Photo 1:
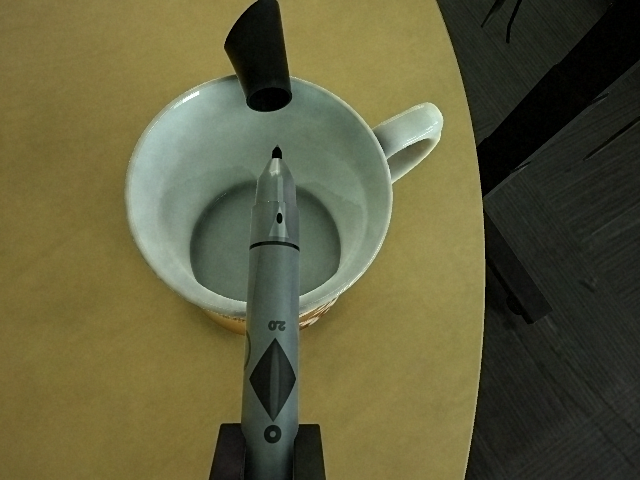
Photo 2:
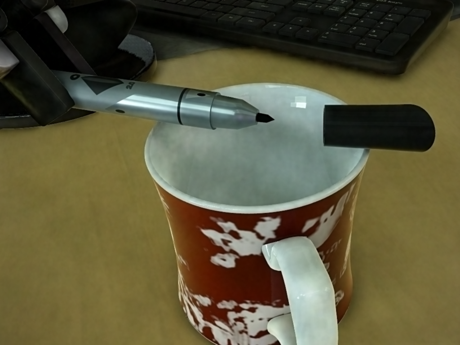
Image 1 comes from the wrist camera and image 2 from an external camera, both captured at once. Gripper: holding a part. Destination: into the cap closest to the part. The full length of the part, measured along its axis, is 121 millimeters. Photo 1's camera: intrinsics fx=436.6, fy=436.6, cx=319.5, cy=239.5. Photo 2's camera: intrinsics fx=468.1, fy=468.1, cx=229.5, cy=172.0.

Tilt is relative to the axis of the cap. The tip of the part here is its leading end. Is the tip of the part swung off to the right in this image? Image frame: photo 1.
Yes.
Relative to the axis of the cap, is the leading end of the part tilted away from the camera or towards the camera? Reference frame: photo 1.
Away
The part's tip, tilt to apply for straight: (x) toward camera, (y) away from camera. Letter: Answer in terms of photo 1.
x
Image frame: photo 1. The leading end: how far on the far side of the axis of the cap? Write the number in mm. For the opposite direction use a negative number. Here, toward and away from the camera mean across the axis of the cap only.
-3
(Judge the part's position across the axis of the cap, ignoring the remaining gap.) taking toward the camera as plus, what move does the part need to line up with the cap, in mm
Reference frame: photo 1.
-3 mm
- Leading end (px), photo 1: (277, 144)
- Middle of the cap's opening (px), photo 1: (269, 99)
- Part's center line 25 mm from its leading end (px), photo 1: (275, 214)
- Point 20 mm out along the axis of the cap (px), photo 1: (278, 151)
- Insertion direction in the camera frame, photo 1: [-0.17, -0.95, 0.25]
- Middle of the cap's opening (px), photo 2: (324, 125)
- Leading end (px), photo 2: (274, 119)
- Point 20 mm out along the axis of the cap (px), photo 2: (271, 125)
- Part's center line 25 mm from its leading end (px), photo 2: (214, 110)
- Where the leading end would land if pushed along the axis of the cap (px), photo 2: (324, 119)
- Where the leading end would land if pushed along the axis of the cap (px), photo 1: (269, 94)
